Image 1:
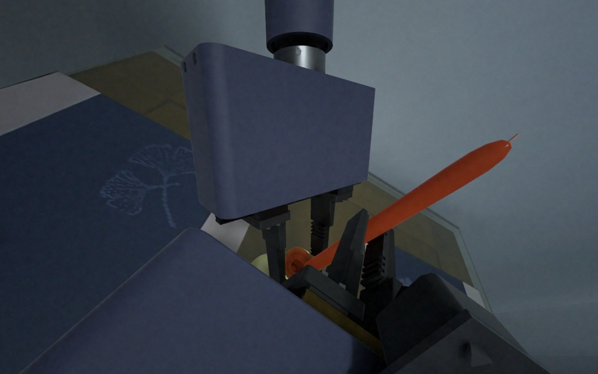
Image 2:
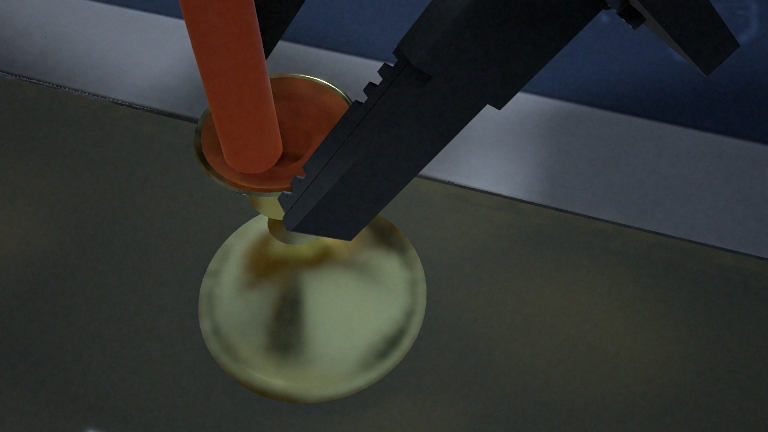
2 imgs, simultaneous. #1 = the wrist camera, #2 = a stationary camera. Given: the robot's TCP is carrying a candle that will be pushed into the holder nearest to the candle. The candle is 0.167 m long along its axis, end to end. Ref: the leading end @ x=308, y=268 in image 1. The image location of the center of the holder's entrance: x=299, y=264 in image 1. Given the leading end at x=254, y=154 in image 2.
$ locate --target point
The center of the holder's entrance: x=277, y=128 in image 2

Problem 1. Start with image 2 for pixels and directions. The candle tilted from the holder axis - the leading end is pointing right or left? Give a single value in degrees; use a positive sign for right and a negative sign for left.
-1

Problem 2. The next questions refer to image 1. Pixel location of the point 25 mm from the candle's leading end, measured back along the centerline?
x=322, y=260

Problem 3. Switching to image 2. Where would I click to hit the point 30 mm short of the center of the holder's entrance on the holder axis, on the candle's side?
x=251, y=5

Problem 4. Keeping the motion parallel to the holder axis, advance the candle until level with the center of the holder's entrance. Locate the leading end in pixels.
x=255, y=158

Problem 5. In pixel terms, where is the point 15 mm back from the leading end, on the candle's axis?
x=240, y=96

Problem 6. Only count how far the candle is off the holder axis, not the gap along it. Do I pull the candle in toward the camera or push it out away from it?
Push it out away from the camera, 7 mm.

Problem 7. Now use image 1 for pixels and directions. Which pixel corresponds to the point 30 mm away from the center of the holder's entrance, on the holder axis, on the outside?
x=316, y=254

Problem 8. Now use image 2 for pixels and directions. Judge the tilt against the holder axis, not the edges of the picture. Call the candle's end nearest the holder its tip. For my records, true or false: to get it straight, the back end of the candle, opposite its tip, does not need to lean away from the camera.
True

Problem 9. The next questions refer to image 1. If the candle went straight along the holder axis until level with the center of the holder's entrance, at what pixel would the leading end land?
x=308, y=269

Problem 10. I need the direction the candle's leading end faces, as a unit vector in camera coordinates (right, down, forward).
[-0.42, 0.57, 0.70]

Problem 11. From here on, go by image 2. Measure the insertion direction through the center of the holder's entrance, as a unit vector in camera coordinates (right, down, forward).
[0.02, 0.59, 0.81]

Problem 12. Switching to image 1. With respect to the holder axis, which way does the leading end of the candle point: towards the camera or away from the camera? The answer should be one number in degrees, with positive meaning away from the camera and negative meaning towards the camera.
2
